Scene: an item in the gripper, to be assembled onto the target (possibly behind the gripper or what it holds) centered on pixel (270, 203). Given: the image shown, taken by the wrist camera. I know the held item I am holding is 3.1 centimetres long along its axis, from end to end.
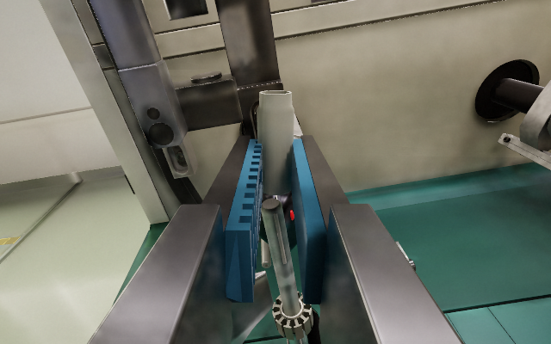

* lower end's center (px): [275, 188]
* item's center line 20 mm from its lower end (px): [275, 128]
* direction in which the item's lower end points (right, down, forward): [0.00, 0.92, 0.39]
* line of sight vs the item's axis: 64 deg
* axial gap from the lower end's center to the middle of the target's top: 0.0056 m
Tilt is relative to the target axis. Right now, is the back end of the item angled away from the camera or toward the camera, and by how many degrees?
Away from the camera, 7 degrees
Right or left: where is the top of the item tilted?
right
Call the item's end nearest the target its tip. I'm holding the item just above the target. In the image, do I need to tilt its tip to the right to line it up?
Yes
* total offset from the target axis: 0.0026 m
